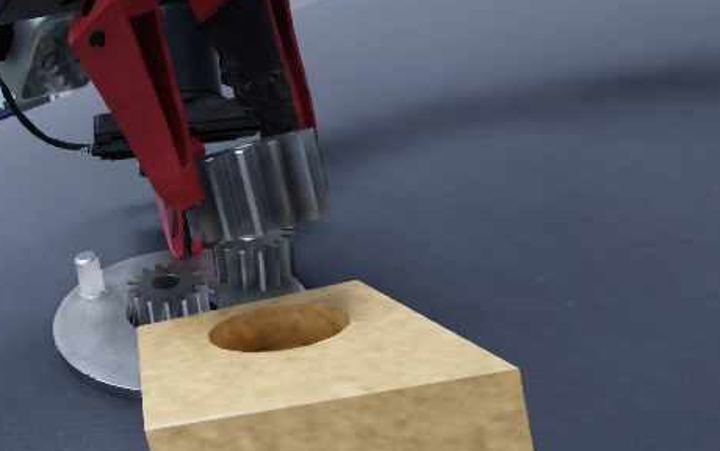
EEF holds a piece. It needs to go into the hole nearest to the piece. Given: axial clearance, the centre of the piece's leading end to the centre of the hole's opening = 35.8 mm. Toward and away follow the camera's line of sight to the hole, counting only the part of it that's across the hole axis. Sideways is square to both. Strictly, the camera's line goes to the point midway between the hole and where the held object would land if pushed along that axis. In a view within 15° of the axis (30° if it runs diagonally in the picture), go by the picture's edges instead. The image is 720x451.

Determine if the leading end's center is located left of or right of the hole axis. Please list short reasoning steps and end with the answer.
Leading end at (259, 223), hole at (275, 326)
Gap along the axis ≈ 35.8 mm
Pushed straight in, it lands at (282, 326)
Its miss has a component of 7.5 px right
Scale that way ≈ 3.29 px/mm
Offset = 7.5 / 3.29 = 2.3 mm
So: Right
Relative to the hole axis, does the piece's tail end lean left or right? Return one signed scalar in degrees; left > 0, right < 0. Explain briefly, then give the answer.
Leading end at (259, 223)
20 mm back along its center line: (244, 163)
If it were straight, that would be at (245, 163)
The difference has a component of 0.8 px left
At about 3.43 px/mm, that's 0.8 / 3.43 = 0.2 mm
Its tail end leans asin(0.2 / 20) = 1° that way, so its leading end points right
So: 1
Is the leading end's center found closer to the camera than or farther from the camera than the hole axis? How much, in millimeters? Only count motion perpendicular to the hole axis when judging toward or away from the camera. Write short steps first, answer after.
Leading end at (259, 223), hole at (275, 326)
Gap along the axis ≈ 35.8 mm
Pushed straight in, it lands at (282, 326)
Its miss has a component of 1.3 px closer to the camera
Scale that way ≈ 1.03 px/mm
Offset = 1.3 / 1.03 = 1.3 mm
So: Closer, 1.3 mm
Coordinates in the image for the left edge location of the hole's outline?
(207, 336)
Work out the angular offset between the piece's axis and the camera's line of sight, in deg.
80°
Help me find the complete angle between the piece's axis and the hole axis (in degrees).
1°
